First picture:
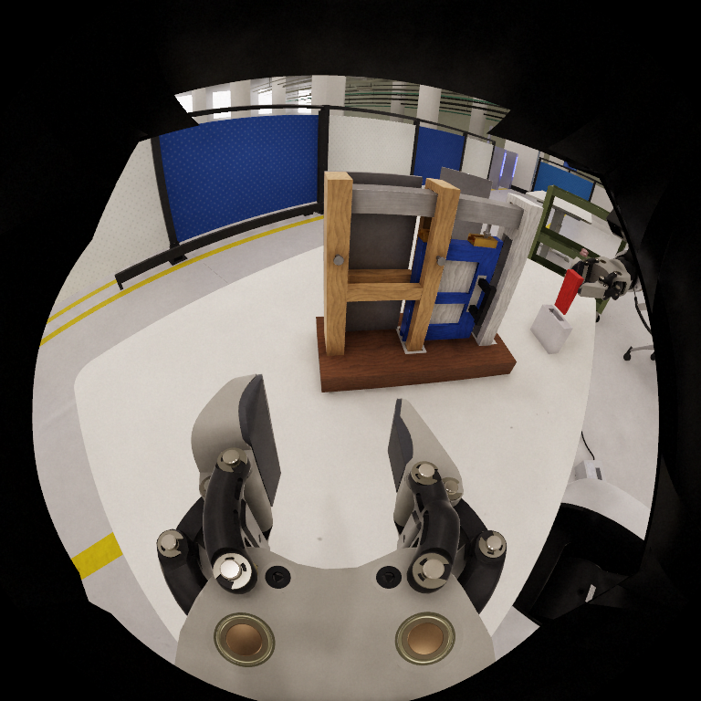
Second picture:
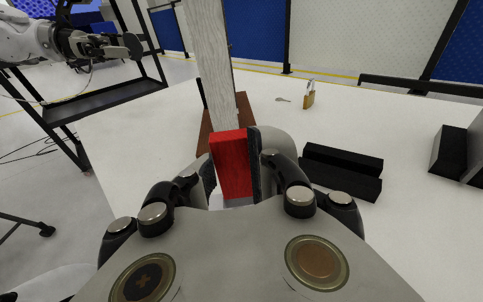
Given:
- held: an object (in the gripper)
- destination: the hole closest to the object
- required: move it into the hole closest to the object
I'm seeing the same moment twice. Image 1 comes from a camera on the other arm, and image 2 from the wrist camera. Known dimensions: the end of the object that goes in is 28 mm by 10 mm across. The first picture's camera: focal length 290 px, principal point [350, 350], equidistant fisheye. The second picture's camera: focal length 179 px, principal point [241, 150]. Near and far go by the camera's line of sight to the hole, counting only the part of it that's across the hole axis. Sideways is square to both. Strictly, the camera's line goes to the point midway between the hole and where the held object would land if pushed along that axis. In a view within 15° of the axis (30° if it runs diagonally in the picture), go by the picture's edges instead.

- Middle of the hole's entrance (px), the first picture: [556, 314]
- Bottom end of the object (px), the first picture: [559, 309]
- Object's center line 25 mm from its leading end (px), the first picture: [565, 297]
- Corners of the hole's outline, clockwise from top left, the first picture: [548, 308], [553, 308], [564, 321], [559, 321]
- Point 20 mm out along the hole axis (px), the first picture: [561, 304]
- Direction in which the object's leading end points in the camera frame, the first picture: [-0.02, 0.73, 0.69]
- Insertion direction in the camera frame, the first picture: [-0.05, 0.72, 0.69]
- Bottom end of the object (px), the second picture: [239, 196]
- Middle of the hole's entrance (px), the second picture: [239, 200]
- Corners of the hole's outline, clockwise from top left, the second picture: [222, 196], [254, 191], [256, 203], [223, 208]
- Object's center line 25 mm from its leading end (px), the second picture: [235, 177]
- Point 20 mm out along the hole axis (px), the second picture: [236, 186]
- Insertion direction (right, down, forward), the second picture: [0.12, 0.78, 0.62]
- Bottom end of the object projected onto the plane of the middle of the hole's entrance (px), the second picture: [240, 202]
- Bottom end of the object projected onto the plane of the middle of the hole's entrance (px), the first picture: [557, 314]
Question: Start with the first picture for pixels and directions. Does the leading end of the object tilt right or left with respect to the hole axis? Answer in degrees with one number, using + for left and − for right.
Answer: -1
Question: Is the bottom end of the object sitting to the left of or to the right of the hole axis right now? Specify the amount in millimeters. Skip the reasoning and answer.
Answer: 1.0 mm right
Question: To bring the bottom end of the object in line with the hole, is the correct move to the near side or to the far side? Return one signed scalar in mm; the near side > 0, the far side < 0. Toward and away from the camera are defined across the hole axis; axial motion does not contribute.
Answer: 2.6
